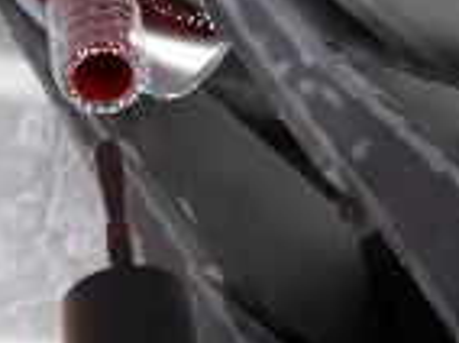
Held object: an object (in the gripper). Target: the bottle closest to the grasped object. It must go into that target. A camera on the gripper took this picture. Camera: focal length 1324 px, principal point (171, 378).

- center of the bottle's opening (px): (102, 78)
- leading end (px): (107, 146)
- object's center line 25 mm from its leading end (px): (125, 308)
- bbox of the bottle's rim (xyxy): [72, 53, 132, 102]
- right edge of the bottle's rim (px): (133, 75)
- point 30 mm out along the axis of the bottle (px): (122, 258)
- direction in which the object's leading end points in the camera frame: [-0.11, -0.81, 0.57]
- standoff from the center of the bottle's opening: 0.67 cm
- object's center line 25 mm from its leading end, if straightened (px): (124, 300)
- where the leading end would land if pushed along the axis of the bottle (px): (103, 109)
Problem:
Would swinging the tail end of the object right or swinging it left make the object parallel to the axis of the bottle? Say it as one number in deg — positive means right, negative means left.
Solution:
0
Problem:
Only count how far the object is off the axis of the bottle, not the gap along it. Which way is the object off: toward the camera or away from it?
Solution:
Away from the camera, 4.8 mm.
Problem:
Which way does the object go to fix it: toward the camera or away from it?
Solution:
Toward the camera, 4.8 mm.
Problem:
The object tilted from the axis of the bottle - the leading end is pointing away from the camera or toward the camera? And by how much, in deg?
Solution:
toward, 3°
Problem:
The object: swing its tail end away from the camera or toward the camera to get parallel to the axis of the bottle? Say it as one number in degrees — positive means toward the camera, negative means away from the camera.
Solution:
3
